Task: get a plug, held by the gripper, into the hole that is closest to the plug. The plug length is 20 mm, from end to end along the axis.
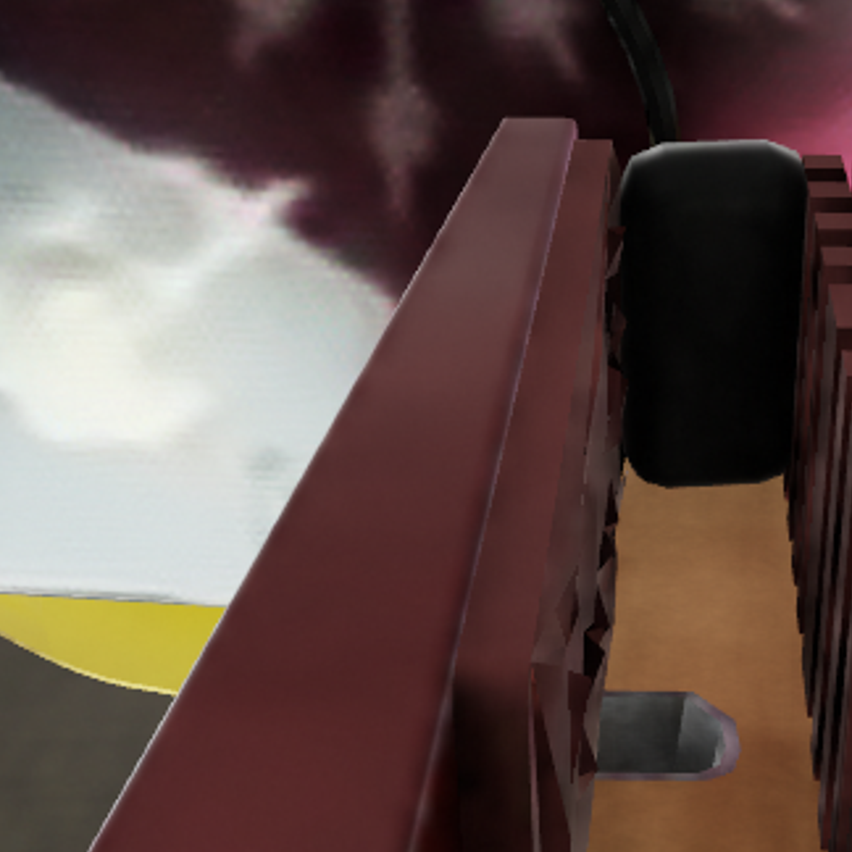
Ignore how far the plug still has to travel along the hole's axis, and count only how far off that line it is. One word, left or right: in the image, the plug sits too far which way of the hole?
right

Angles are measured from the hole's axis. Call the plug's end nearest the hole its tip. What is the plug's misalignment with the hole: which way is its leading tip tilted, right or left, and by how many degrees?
Right, 6 degrees
